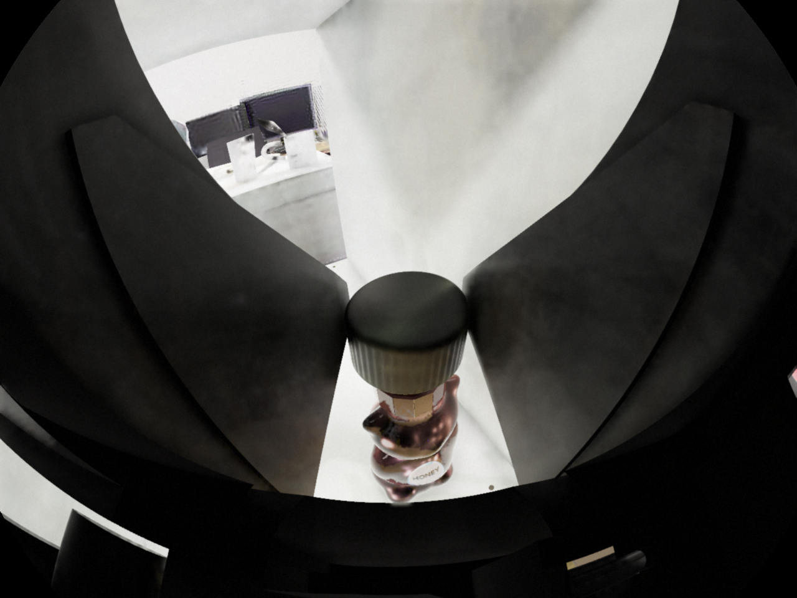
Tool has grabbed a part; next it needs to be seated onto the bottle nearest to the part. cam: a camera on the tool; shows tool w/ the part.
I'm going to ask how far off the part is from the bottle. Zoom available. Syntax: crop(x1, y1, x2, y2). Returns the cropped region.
crop(280, 240, 540, 500)
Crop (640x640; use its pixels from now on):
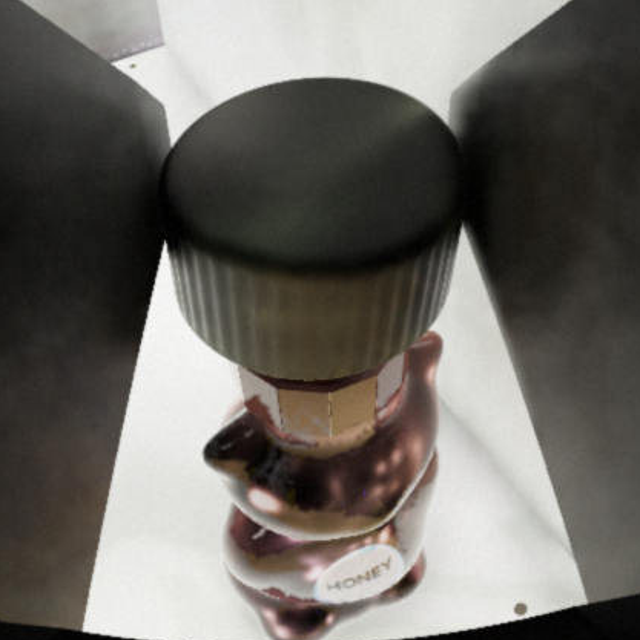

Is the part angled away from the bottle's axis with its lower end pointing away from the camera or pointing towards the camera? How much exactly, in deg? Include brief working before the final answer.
If it were straight, the part would be seen about 42° from end-on
It's seen about 40° from end-on
Its rear end leans 42 - 40 = 2° towards the camera, so its lower end points away from the camera
=> 2° away

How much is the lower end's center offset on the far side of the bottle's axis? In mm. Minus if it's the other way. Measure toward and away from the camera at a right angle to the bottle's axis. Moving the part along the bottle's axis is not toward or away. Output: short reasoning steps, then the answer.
Lower end at (313, 264), bottle at (315, 314)
Gap along the axis ≈ 30.8 mm
Pushed straight on, it lands at (319, 384)
Its miss has a component of 70.0 px towards the camera
Scale that way ≈ 4.65 px/mm
Offset = 70.0 / 4.65 = 15.1 mm
=> -15.1

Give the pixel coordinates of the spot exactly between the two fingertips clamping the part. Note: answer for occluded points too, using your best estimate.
(301, 129)

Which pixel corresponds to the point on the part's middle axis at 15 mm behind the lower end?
(311, 185)

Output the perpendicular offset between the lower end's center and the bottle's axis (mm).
15.1
